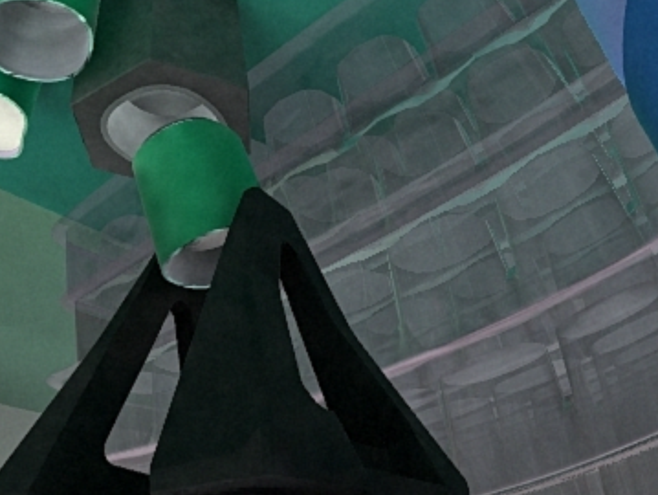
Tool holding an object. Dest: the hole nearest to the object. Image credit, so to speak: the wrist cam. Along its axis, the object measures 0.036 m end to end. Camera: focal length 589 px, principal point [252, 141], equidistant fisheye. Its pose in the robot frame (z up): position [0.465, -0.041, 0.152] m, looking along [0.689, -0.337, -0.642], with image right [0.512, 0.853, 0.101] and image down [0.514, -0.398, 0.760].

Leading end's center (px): [184, 145]
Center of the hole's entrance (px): [164, 131]
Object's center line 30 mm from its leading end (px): [217, 239]
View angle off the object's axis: 54°
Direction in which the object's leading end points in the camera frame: [-0.33, -0.76, 0.56]
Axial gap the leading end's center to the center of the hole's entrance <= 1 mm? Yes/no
No
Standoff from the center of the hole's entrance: 7.7 mm
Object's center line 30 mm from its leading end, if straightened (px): [188, 241]
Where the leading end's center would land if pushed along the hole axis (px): [183, 123]
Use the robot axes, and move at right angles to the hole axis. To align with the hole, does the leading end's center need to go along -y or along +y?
-y
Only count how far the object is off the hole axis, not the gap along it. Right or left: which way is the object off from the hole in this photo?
It's off to the right.
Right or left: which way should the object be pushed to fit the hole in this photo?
It should be pushed to the left.
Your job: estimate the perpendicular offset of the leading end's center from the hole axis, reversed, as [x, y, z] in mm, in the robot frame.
[-0.7, -6.2, 0.0]
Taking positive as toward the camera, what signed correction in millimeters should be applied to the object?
-3.1 mm
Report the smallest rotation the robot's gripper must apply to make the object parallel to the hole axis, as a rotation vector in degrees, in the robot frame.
[10, -10, 0]
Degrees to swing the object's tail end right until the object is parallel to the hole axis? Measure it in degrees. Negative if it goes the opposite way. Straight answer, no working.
-14
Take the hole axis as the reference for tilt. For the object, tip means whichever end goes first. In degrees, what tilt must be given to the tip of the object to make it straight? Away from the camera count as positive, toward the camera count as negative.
+2°
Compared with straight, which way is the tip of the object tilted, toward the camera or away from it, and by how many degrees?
Toward the camera, 2°
